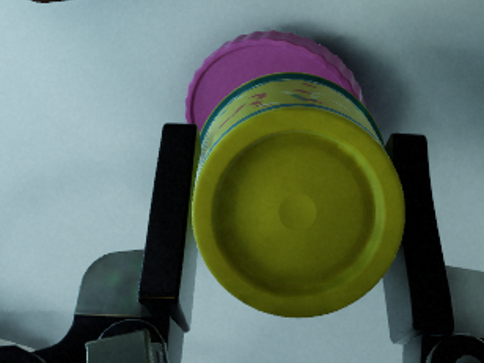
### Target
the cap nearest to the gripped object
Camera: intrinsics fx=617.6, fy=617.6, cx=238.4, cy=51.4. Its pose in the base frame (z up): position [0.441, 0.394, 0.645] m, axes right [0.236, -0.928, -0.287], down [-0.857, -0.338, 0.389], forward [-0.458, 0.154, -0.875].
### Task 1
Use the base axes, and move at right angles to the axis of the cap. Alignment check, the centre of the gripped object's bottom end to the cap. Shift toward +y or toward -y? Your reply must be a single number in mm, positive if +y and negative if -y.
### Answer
9.1
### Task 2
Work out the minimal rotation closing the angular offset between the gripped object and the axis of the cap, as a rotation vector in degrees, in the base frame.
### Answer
[-7, -27, 0]
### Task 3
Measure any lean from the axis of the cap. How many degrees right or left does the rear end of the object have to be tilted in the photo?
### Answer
4° left.
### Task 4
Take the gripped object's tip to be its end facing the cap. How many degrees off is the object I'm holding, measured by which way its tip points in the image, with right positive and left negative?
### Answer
-4°
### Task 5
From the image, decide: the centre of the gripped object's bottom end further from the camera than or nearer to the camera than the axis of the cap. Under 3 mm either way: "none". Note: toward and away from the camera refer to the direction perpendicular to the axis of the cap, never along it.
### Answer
nearer
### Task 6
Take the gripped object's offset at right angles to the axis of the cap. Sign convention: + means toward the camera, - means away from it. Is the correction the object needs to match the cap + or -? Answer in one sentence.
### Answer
The correction is -.
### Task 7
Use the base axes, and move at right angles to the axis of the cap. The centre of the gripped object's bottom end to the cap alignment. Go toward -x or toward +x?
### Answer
-x
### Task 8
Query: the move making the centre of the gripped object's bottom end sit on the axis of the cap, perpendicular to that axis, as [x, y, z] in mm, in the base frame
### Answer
[-4.3, 9.1, 0.0]
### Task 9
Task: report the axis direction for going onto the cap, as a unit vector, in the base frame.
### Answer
[0.00, 0.00, -1.00]
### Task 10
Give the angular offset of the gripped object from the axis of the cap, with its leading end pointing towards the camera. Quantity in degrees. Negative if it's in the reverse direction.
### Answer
-27
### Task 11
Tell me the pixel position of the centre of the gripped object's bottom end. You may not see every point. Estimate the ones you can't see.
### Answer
[289, 164]
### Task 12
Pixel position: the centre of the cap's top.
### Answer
[271, 121]
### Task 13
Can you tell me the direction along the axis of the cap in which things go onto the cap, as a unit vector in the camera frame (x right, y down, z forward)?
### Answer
[0.29, -0.39, 0.88]
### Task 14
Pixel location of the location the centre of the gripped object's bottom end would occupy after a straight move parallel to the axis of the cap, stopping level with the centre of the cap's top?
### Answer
[306, 120]
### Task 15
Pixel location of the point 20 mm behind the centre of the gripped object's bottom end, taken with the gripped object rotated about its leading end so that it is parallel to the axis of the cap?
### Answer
[269, 214]
